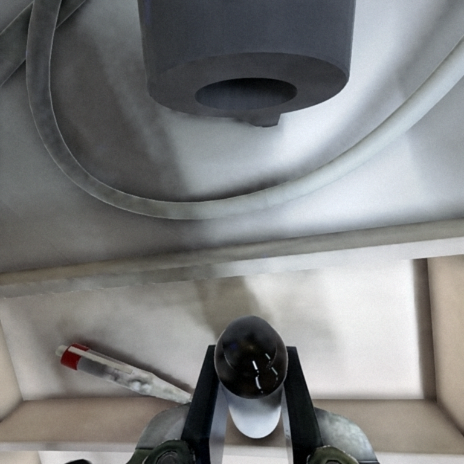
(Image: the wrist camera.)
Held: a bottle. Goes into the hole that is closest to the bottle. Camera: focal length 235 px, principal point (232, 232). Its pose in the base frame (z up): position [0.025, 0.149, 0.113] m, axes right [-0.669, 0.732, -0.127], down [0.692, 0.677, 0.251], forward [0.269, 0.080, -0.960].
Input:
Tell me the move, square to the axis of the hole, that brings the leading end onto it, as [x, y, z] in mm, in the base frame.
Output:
[0.5, -0.6, -7.3]
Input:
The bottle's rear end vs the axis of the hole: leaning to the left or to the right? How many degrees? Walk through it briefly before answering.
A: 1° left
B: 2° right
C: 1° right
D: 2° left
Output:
Leading end at (249, 339)
50 mm back along its center line: (254, 394)
If it were straight, that would be at (250, 461)
The difference has a component of 5.0 px to the right
At about 2.57 px/mm, that's 5.0 / 2.57 = 1.9 mm
Its rear end leans asin(1.9 / 50) = 2° that way, so its leading end points to the left
Final answer: B
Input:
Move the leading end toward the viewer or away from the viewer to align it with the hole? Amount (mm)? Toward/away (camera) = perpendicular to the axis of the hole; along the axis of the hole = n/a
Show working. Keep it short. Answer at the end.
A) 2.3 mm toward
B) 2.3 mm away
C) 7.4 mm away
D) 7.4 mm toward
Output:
Leading end at (249, 339), hole at (245, 97)
Gap along the axis ≈ 66.8 mm
Pushed straight in, it lands at (246, 87)
Its miss has a component of 9.9 px toward the viewer
Scale that way ≈ 1.34 px/mm
Offset = 9.9 / 1.34 = 7.4 mm
Final answer: C
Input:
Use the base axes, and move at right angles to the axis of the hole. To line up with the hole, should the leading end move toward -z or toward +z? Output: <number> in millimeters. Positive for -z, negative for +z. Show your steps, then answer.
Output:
Move to the right ≈ -0.3 mm, along [-0.69, 0.72, -0.07]
Move away from the viewer ≈ 7.4 mm, along [0.05, -0.05, -1.00]
z: -0.3 × -0.07 + 7.4 × -1.0 = -7.4 mm
Final answer: 7.4
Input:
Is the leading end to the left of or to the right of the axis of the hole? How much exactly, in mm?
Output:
0.3 mm right
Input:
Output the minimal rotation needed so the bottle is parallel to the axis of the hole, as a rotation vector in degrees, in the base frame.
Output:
[18, -18, -1]
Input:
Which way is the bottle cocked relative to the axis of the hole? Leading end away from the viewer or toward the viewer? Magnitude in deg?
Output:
26° toward
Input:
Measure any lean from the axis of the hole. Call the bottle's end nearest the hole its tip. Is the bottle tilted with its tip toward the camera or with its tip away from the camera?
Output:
It's tilted 26° with its tip toward the camera.
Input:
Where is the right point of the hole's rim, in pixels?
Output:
(296, 94)
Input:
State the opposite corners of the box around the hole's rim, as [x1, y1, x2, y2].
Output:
[194, 77, 297, 110]
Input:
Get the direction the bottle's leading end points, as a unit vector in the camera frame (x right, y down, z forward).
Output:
[-0.09, -0.76, -0.64]
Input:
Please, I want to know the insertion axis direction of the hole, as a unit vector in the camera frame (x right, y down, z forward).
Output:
[-0.03, -0.97, -0.25]
